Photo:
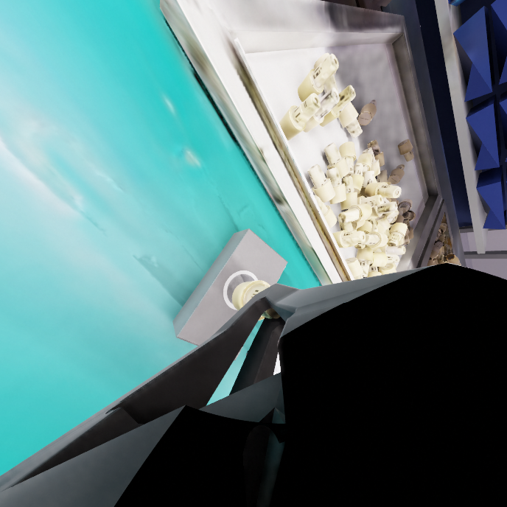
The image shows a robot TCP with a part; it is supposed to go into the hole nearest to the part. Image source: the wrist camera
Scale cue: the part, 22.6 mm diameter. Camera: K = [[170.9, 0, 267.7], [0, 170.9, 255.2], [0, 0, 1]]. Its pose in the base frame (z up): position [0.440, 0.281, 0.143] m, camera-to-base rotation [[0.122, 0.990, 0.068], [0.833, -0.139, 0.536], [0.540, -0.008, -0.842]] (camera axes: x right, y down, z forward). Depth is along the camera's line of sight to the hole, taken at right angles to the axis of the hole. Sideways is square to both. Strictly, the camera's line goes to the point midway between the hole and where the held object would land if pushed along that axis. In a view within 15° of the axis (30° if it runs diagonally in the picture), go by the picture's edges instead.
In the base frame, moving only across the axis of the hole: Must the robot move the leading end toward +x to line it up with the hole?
No
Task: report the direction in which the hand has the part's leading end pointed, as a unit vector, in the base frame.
[0.12, 0.05, -0.99]
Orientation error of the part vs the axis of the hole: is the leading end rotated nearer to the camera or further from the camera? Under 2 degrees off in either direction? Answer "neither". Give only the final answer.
Further
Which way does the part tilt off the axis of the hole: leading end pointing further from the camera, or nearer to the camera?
Further
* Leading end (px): [246, 297]
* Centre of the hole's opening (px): [242, 290]
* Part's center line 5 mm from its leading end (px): [249, 297]
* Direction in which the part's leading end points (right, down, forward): [-0.48, 0.12, 0.87]
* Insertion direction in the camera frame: [-0.54, 0.01, 0.84]
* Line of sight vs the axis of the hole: 26 degrees
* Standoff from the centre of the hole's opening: 8.5 mm
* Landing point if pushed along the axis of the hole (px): [241, 294]
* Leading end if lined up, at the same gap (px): [247, 292]
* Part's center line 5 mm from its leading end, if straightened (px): [249, 298]
